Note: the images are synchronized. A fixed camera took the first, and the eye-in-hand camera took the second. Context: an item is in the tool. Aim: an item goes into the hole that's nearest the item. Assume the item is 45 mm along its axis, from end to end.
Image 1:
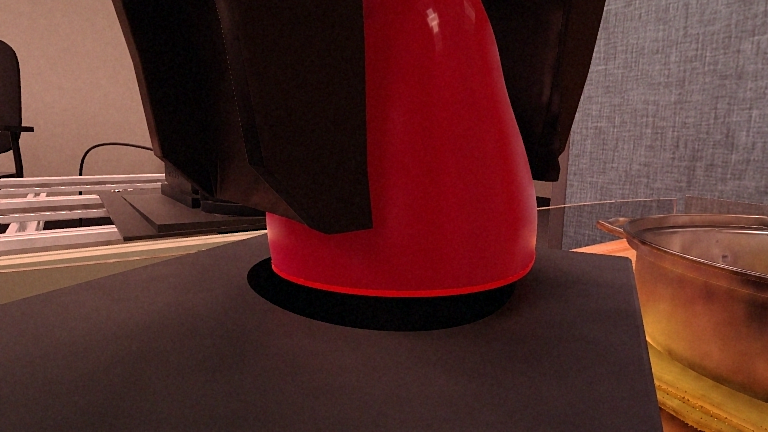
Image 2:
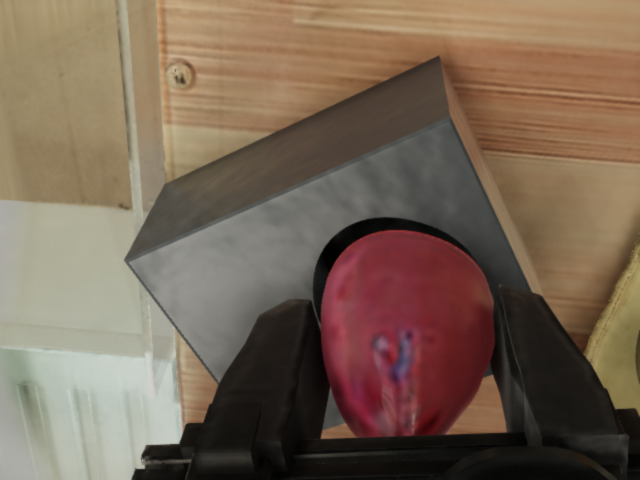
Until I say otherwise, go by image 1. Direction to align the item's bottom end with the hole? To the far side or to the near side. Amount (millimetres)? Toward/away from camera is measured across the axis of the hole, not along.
0 mm
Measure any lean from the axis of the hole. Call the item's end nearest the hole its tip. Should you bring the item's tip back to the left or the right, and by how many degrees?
The left, 3°
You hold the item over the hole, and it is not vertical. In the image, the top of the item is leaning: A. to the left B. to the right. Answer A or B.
A
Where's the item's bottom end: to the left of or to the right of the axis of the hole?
right
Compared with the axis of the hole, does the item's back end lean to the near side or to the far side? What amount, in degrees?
far side, 3°
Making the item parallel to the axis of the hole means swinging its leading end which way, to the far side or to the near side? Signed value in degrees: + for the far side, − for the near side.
3
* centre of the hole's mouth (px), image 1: (385, 273)
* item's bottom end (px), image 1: (406, 257)
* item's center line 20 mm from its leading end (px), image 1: (401, 124)
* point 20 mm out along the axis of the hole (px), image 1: (387, 142)
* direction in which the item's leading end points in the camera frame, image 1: [0.04, 0.99, 0.11]
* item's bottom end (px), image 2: (401, 307)
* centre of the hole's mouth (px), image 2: (393, 293)
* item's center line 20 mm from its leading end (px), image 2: (402, 355)
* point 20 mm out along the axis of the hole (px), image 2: (393, 345)
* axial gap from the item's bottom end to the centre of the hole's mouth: 3 mm
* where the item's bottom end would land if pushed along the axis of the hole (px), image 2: (401, 301)
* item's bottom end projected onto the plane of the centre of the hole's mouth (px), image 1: (405, 274)
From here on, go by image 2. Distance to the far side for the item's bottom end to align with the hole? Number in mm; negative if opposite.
-2
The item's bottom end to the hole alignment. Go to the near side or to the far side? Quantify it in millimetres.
near side, 2 mm
